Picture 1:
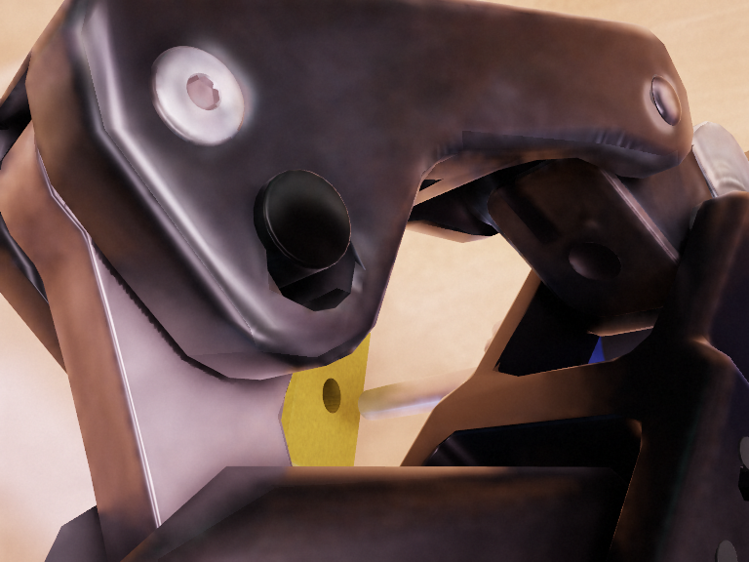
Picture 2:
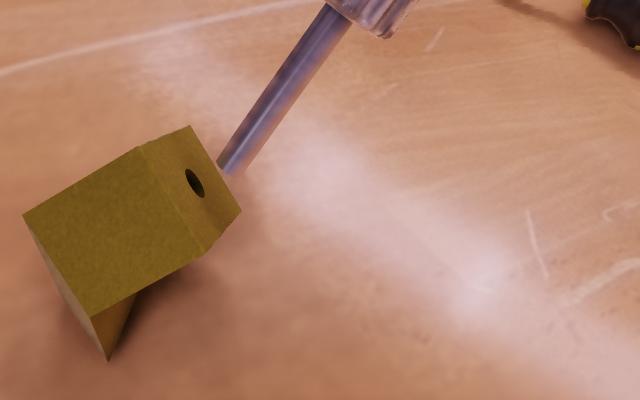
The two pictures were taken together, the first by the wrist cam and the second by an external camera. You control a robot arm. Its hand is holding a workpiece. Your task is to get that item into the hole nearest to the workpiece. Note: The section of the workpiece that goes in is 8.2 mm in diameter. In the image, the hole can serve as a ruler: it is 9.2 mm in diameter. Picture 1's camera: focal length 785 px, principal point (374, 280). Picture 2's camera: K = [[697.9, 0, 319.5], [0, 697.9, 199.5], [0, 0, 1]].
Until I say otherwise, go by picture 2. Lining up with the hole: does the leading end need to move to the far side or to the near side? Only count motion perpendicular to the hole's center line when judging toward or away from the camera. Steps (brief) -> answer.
Picture 2: leading end at (228, 168), hole at (195, 183)
Picture 1: leading end at (370, 405), hole at (331, 395)
Let g be the gap along the axis, d the offset away from picture 2's camera, and s the offset downward in picture 2
s ≈ 1.0 mm
In picture 2 it looks 9.6 mm out along the axis: 0.95 g + 0.32 d = 9.6
In picture 1 it looks 3.0 mm across the axis (down is positive): -0.91 d + 0.42 s = 3.0
Solving: g = 11.1 mm, d = -2.8 mm
Answer: far side
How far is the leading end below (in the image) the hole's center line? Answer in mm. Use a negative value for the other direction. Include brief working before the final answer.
Leading end at (228, 168), hole at (195, 183)
Gap along the axis ≈ 11.1 mm
Pushed straight in, it lands at (194, 188)
Its miss has a component of 3.8 px toward the bottom of the picture
Scale that way ≈ 3.69 px/mm
Offset = 3.8 / 3.69 = 1.0 mm
Answer: 1.0
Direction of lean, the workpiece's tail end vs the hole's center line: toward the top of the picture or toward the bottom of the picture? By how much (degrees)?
23° up
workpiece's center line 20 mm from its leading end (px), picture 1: (422, 395)
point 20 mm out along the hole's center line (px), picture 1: (401, 390)
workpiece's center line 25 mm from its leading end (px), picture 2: (281, 94)
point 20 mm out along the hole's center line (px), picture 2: (256, 148)
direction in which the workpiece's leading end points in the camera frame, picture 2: [-0.58, 0.75, 0.30]
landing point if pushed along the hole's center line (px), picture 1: (332, 407)
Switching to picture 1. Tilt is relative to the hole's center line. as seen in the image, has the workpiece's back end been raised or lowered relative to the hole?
it's been raised.
